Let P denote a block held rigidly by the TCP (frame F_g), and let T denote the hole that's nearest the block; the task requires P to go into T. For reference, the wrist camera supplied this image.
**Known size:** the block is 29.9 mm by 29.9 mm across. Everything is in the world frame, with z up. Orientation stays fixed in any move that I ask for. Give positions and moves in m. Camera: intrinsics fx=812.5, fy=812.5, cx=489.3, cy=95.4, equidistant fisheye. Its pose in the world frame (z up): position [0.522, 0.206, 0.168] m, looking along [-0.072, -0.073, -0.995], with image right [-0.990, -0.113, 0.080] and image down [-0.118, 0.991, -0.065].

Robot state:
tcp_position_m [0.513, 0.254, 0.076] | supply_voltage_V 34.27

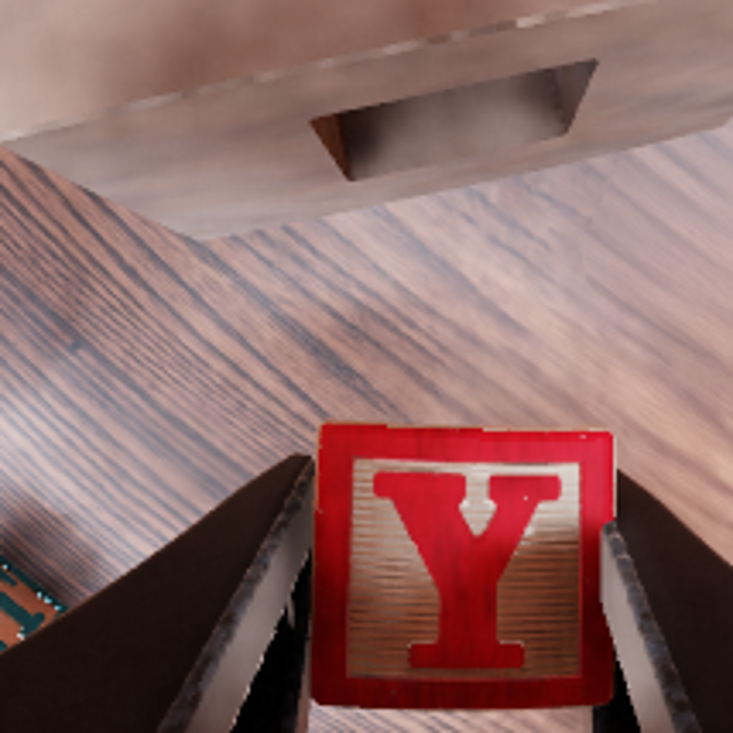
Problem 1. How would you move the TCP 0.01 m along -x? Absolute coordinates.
[0.503, 0.254, 0.076]
